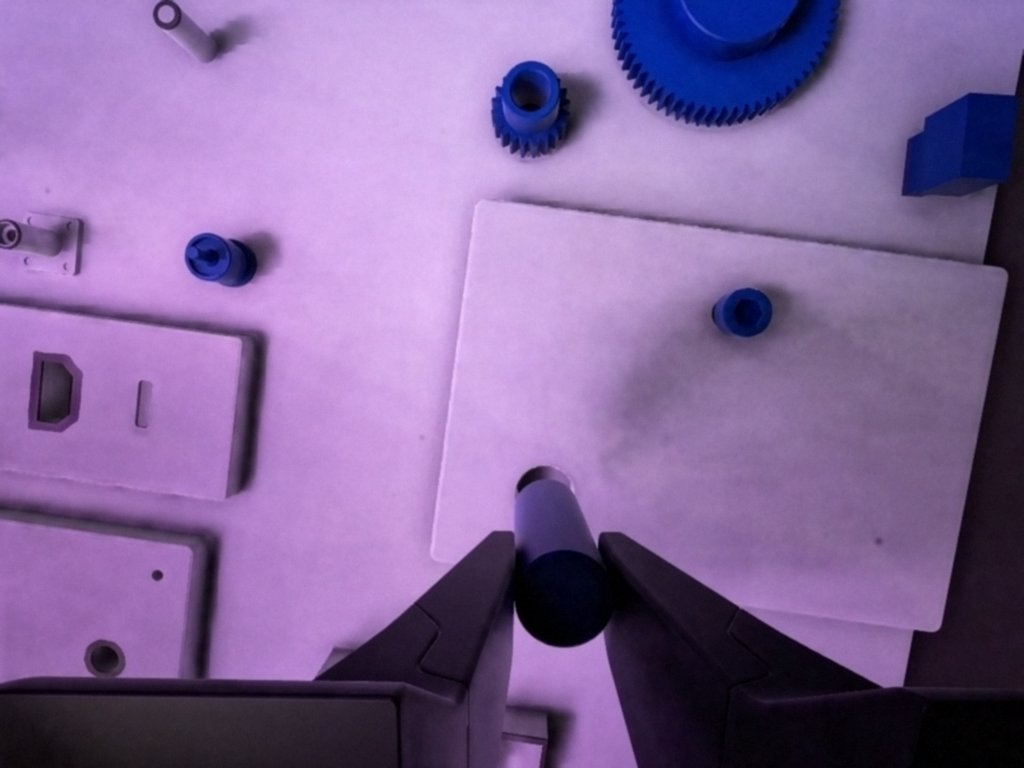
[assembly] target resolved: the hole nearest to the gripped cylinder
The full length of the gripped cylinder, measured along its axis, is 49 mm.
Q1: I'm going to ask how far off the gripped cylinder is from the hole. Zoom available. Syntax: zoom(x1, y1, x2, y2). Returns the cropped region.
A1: zoom(450, 440, 660, 650)
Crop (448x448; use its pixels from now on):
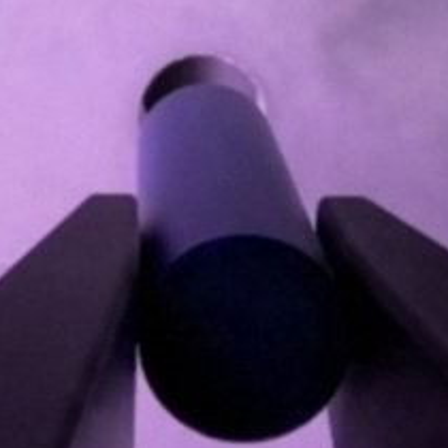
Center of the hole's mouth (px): (202, 116)
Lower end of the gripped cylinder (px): (205, 151)
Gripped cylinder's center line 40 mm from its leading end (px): (233, 289)
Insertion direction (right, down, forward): [0.02, -0.06, 1.00]
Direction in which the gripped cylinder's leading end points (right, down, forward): [0.00, -0.06, 1.00]

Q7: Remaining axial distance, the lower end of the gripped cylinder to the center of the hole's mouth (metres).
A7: Can't tell exactly when looking along the axis: roughly 0.0140 to 0.0320 m. A look from the side would settle it.
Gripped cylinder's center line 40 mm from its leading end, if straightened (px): (223, 291)
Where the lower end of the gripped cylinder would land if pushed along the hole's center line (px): (198, 94)

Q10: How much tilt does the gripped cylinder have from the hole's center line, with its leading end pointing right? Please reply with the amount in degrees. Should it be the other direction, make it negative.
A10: -1.2

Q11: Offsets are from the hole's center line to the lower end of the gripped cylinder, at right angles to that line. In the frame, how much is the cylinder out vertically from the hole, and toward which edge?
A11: 3.0 mm, toward the top edge

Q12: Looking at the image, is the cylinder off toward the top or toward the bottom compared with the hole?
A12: It's off toward the top of the image.

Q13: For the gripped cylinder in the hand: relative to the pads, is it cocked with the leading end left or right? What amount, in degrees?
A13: Right, 0.4 degrees
